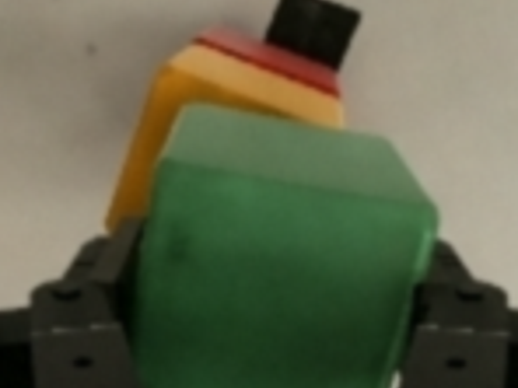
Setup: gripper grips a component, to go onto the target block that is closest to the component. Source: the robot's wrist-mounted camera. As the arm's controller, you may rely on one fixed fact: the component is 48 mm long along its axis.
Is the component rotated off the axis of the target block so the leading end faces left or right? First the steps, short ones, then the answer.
Leading end at [269, 217]
30 mm back along its center line: [272, 274]
If it were straight, that would be at [259, 271]
The difference has a component of 13.2 px right
At about 5.26 px/mm, that's 13.2 / 5.26 = 2.5 mm
Its tail end leans asin(2.5 / 30) = 5° that way, so its leading end points left
Answer: Left

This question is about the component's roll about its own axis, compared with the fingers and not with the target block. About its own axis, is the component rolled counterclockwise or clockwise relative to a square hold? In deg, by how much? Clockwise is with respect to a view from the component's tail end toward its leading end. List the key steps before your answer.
Across its leading end, its midline runs from [167, 198] to [369, 233]
Square in the fingers, that would run from [166, 216] to [372, 216]
So it's rolled about 11° clockwise
Answer: 11° clockwise

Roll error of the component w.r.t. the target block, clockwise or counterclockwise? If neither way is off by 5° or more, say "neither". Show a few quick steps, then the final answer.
Across its leading end, its midline runs from [167, 198] to [369, 233]
Matched to the target block, that would run from [172, 182] to [363, 249]
So it's rolled about 10° counterclockwise
Answer: Counterclockwise

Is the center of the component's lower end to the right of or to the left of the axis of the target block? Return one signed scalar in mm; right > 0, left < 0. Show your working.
Leading end at [269, 217], target block at [218, 191]
Gap along the axis ≈ 7.5 mm
Pushed straight on, it lands at [271, 206]
Its miss has a component of 55.5 px right
Scale that way ≈ 4.2 px/mm
Offset = 55.5 / 4.2 = 13.2 mm
Answer: 13.2

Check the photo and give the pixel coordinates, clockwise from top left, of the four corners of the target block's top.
[159, 64], [347, 138], [274, 306], [99, 237]

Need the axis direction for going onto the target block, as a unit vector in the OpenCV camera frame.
[0.05, -0.13, 0.99]

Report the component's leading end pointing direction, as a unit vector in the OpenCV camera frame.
[-0.03, -0.15, 0.99]

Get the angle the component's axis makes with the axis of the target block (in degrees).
5

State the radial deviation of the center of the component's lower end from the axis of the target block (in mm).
13.2
